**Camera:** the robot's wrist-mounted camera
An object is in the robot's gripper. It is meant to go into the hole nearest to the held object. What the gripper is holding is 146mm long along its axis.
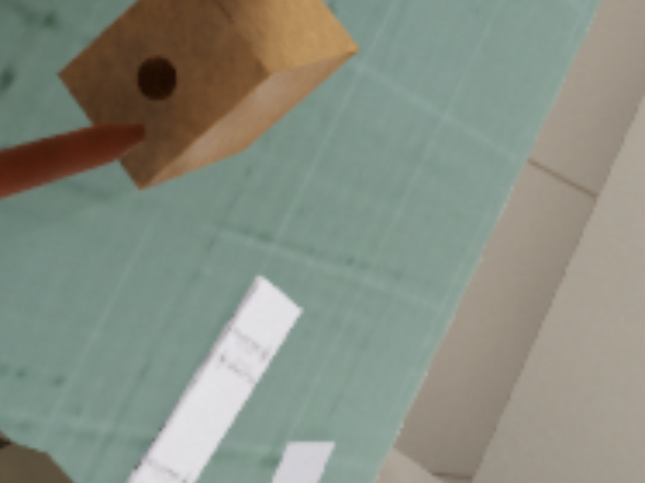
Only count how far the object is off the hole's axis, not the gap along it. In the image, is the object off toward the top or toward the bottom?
Bottom
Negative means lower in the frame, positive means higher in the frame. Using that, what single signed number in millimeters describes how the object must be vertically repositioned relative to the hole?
+8 mm
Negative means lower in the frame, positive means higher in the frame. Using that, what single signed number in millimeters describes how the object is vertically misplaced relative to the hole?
-8 mm
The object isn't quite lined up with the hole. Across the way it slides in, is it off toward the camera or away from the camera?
away
